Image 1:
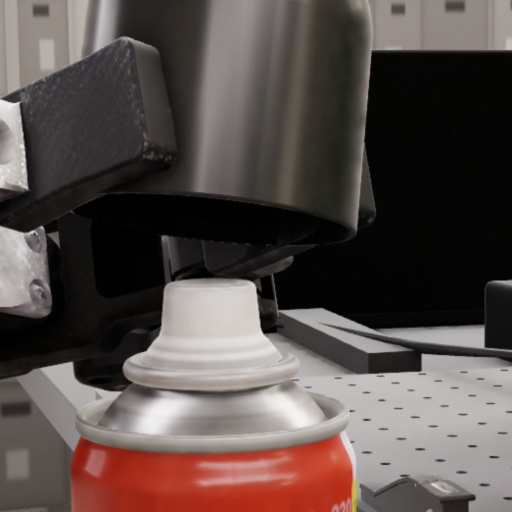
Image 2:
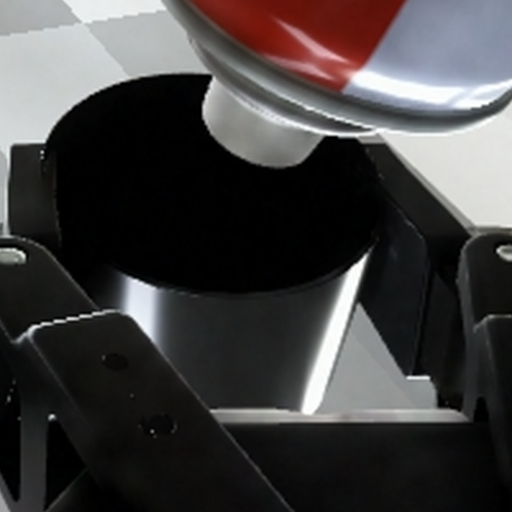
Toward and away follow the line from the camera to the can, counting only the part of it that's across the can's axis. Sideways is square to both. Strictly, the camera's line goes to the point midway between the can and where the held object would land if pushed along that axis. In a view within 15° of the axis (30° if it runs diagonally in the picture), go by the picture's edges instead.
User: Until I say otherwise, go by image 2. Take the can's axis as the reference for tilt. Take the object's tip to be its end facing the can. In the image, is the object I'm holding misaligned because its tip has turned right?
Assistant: No
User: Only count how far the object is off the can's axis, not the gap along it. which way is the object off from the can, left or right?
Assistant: left
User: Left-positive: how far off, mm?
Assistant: 3.2 mm
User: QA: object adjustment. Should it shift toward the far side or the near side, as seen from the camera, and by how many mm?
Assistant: Near side, 0.9 mm
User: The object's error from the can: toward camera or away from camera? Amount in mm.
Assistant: Away from camera, 0.9 mm.
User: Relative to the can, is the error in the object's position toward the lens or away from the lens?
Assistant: Away from the lens
